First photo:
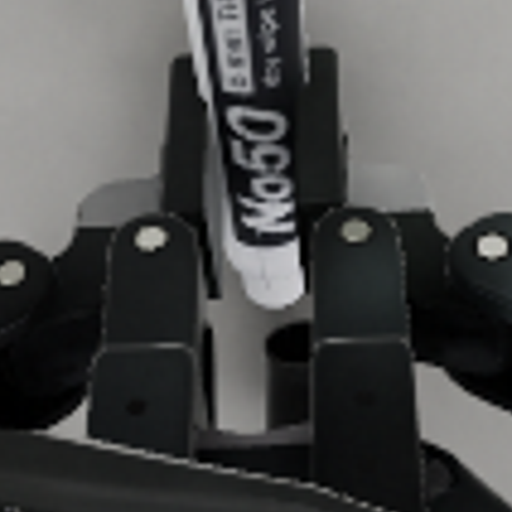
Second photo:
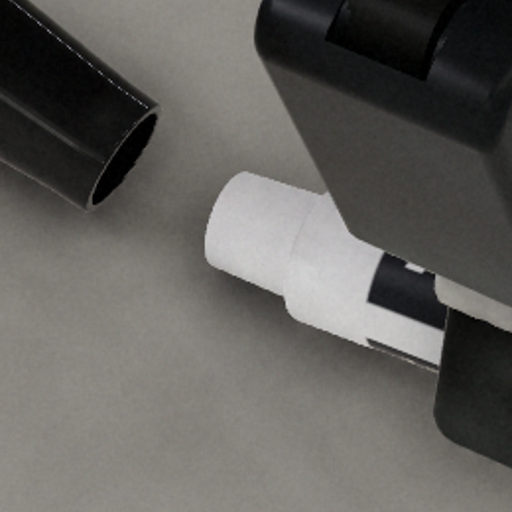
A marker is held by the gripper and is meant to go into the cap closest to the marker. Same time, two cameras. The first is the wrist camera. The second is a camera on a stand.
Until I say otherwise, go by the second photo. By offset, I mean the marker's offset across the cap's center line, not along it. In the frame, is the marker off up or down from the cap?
up
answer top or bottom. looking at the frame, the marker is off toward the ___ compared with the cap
top
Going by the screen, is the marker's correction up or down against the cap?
The correction is down on the screen.
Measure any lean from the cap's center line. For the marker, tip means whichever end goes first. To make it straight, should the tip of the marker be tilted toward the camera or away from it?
The tip should be tilted 14.6° toward the camera.
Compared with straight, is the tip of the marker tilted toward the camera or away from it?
The tip is tilted 14.6° away from the camera.
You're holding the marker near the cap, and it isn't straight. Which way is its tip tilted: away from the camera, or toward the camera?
away
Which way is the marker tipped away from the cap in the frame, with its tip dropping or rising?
dropping
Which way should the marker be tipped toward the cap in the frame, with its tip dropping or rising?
rising
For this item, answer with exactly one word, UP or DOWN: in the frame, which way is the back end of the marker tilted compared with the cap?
UP
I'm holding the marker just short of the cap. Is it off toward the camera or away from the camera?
It's off away from the camera.
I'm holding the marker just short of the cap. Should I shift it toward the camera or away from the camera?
I should shift it toward the camera.
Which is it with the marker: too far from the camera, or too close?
Too far from the camera, 5.0 mm.
